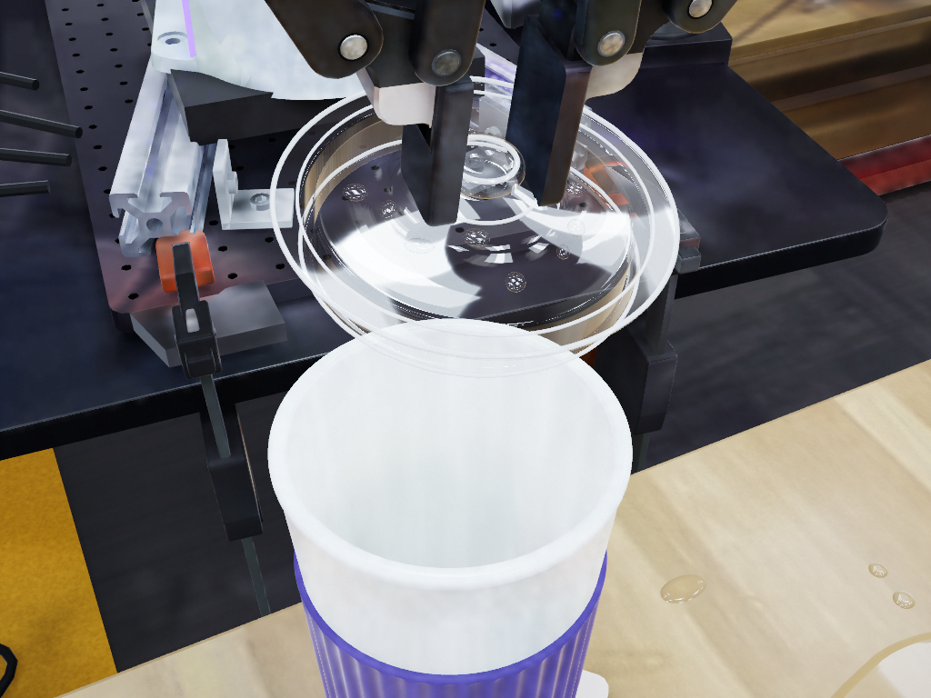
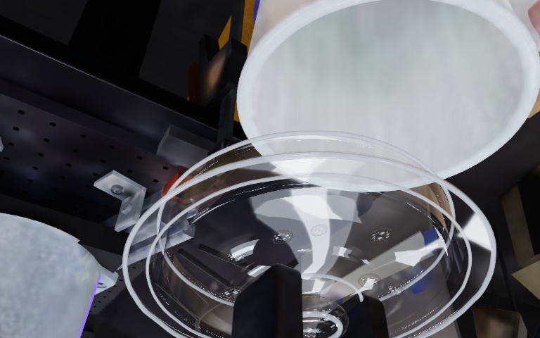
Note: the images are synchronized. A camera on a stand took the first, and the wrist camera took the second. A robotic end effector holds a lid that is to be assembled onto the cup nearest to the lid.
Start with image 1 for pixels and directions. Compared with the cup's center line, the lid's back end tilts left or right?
Right

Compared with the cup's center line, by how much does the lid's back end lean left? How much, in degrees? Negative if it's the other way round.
-5
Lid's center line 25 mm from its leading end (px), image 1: (482, 165)
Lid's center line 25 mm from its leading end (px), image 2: (309, 322)
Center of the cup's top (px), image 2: (381, 113)

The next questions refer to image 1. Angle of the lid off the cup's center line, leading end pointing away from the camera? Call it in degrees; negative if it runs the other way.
8

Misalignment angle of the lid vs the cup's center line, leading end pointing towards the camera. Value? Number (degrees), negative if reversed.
-8
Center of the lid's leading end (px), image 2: (304, 240)
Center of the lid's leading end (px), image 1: (470, 246)

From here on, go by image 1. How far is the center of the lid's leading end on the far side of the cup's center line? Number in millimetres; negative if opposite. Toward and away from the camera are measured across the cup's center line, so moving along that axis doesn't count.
25

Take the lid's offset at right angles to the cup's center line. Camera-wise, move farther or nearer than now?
Nearer
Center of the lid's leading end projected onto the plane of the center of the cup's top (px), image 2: (305, 134)
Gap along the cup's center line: 39 mm
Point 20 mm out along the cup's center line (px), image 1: (450, 373)
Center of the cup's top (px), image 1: (450, 433)
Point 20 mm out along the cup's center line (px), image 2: (386, 166)
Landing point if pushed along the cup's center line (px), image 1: (469, 364)

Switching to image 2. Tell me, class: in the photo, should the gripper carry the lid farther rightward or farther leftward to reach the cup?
It should carry it farther rightward.

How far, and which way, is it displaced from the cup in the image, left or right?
24 mm left
